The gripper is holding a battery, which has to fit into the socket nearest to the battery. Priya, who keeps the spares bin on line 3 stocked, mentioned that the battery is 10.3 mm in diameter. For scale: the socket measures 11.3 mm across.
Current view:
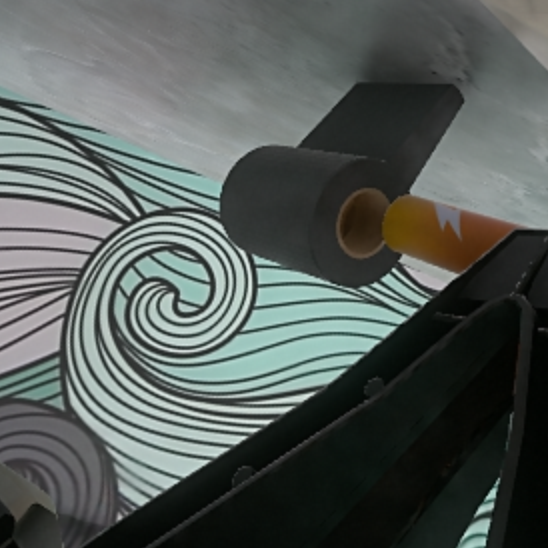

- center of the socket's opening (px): x=365, y=223
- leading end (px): x=401, y=222
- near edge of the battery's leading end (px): x=381, y=217
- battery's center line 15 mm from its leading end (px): x=463, y=242
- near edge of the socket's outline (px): x=341, y=217
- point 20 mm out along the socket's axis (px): x=443, y=242
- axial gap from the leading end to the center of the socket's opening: 6 mm
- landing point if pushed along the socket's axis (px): x=379, y=217
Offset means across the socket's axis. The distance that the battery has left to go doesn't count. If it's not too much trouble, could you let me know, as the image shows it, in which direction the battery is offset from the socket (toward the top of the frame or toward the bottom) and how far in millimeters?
Toward the top of the frame, 2 mm
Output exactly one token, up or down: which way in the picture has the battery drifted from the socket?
up
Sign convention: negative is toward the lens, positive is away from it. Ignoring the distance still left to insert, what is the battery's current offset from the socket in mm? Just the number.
3
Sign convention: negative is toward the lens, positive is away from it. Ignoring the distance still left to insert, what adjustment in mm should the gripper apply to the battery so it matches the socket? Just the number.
-3
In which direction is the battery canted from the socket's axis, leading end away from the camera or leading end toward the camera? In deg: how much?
toward, 2°
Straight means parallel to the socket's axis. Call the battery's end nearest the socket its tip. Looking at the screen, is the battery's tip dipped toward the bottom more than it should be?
No
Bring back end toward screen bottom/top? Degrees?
Toward screen top, 3°
